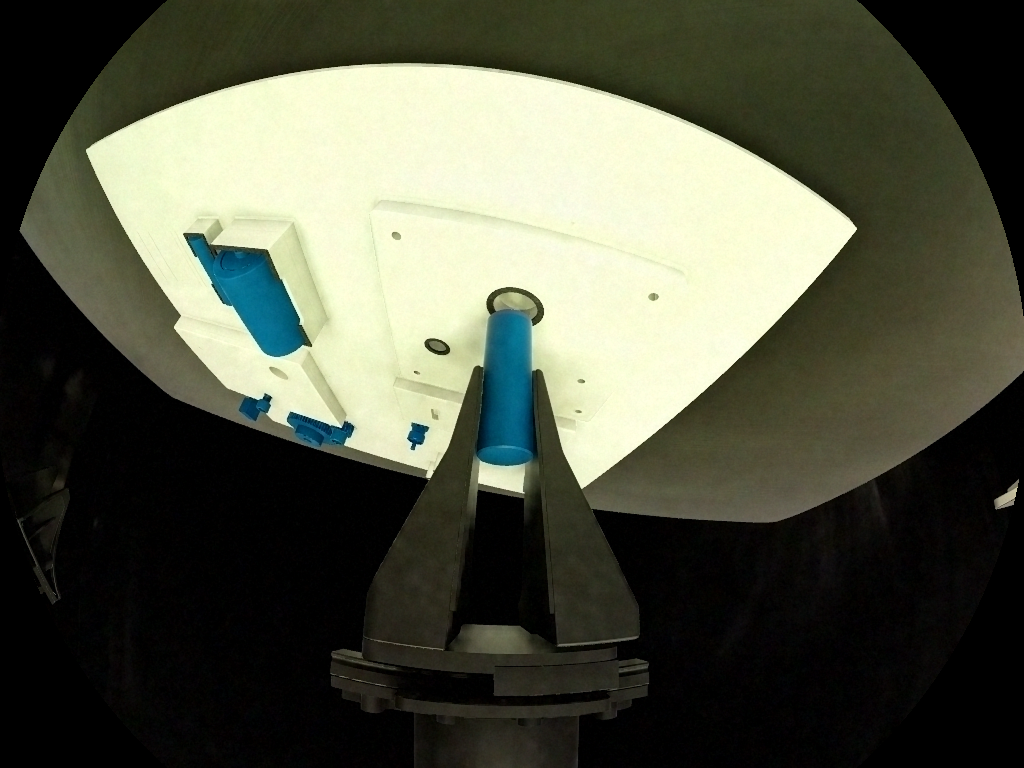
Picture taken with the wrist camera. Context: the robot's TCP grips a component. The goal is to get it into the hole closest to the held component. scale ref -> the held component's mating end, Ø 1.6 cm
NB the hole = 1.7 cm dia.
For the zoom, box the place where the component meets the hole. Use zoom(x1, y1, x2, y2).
zoom(400, 180, 700, 480)
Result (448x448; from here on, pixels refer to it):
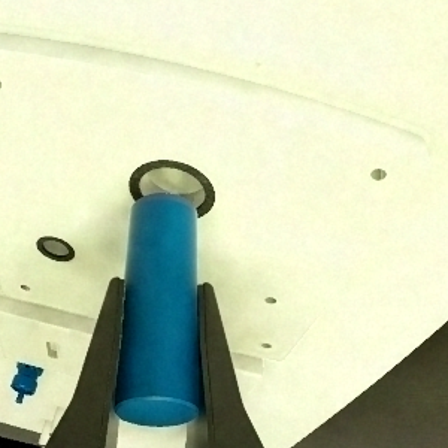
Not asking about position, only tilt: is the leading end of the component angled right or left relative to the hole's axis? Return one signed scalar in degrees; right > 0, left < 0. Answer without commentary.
-10
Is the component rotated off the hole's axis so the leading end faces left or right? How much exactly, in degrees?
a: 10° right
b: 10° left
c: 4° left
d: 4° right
b
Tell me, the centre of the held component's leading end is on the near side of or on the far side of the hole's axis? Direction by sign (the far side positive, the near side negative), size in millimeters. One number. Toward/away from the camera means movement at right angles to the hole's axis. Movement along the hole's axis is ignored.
-3
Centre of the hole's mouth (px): (171, 192)
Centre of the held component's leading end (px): (163, 214)
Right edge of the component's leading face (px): (196, 218)
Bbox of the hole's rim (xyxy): [139, 167, 205, 215]
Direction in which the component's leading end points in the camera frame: [0.02, -0.85, 0.52]
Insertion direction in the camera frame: [0.19, -0.84, 0.51]
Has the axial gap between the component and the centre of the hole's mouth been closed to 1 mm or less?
No
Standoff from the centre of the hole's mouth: 11 mm
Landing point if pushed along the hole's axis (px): (171, 182)
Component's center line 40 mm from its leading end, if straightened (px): (123, 366)
